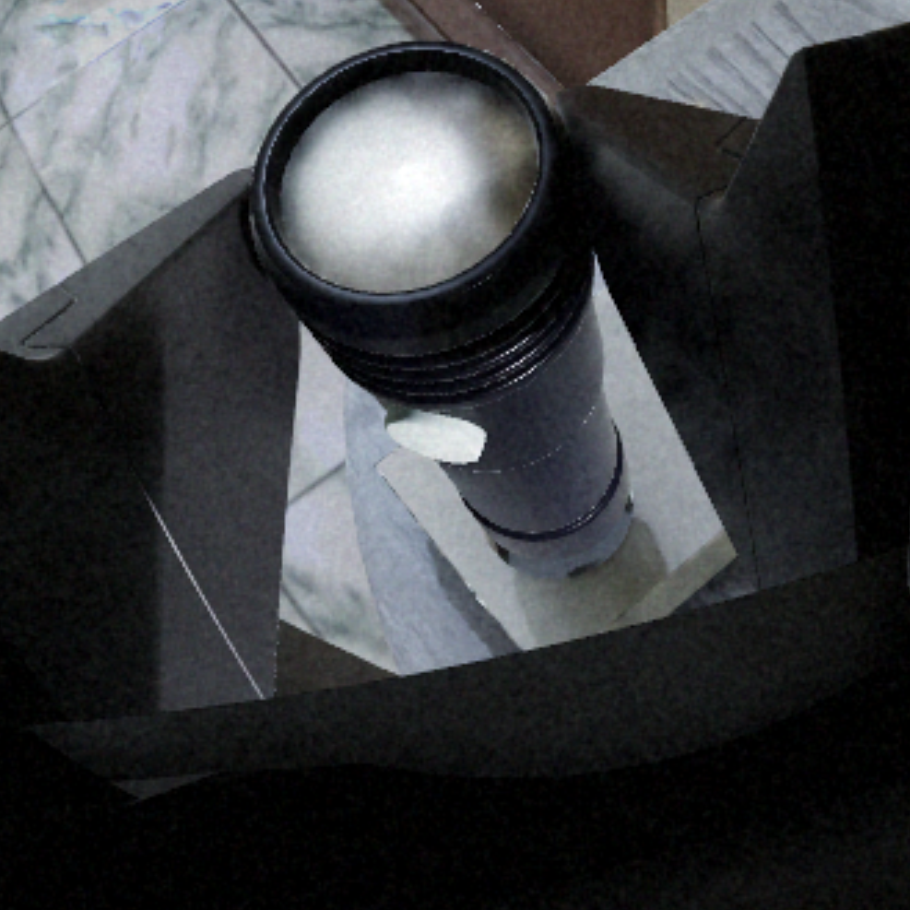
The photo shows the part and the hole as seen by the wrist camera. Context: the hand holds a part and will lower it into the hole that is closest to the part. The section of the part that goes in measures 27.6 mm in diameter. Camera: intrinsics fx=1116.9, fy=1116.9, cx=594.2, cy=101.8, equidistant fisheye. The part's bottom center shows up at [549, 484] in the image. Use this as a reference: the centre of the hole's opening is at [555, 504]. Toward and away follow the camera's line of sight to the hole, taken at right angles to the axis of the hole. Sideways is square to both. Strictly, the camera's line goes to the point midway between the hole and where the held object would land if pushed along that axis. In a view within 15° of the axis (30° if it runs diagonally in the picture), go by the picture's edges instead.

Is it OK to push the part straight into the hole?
Not yet. Move the part 2.4 mm away from the camera. Then slide it straight in.
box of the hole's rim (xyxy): [478, 431, 633, 579]
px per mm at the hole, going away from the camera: 5.0
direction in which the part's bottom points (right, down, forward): [0.09, 0.58, 0.81]
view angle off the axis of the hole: 16°
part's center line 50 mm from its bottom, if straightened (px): [505, 381]
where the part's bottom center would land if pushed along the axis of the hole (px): [562, 513]
